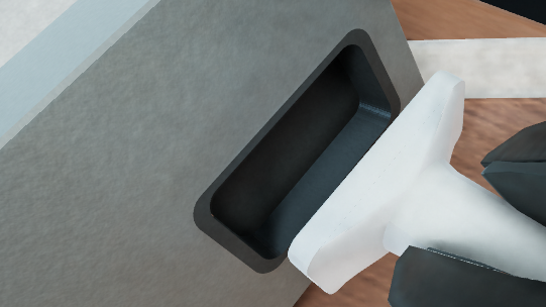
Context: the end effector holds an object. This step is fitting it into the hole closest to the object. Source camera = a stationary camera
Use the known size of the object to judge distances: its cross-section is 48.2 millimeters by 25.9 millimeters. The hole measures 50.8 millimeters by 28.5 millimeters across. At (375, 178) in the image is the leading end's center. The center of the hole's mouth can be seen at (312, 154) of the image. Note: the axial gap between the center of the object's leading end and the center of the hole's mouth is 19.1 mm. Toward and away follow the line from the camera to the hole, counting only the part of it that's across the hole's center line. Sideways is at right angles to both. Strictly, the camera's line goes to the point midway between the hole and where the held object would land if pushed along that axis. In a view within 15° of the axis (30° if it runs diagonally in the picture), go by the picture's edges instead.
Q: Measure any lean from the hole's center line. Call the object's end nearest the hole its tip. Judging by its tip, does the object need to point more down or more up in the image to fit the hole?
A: down
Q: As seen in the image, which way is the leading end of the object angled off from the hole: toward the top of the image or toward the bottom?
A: top
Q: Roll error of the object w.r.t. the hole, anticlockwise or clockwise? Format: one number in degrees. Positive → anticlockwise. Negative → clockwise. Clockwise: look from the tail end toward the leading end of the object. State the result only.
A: 0
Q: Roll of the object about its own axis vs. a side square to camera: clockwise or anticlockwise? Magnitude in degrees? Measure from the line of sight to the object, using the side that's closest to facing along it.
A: 15° clockwise
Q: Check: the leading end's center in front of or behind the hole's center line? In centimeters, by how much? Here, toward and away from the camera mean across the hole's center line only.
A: 0.1 cm behind
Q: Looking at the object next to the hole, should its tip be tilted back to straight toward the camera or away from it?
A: Its tip should be tilted back away from the camera.
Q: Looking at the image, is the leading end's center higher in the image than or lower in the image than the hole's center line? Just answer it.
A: higher
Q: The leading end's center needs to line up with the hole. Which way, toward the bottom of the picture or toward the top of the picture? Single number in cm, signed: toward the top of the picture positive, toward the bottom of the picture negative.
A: -0.2
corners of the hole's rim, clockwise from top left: (354, 35), (395, 115), (272, 265), (200, 207)
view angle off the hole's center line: 45°
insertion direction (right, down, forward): [-0.64, -0.32, 0.69]
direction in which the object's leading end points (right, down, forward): [-0.73, -0.50, 0.47]
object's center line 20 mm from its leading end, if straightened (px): (457, 219)
